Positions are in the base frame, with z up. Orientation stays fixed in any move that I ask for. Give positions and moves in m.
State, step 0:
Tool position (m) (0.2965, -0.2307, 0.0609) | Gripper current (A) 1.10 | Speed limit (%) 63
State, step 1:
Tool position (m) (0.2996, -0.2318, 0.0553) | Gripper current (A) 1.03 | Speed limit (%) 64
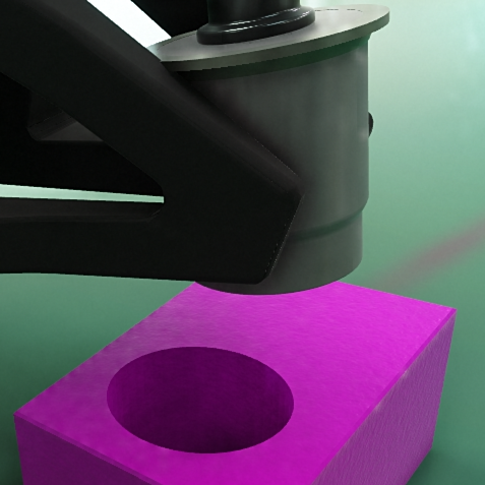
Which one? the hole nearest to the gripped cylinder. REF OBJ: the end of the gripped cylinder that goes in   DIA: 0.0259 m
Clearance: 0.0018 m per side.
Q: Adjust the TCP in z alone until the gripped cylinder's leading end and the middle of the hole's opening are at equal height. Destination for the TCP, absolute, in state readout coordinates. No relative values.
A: (0.2996, -0.2318, 0.0306)
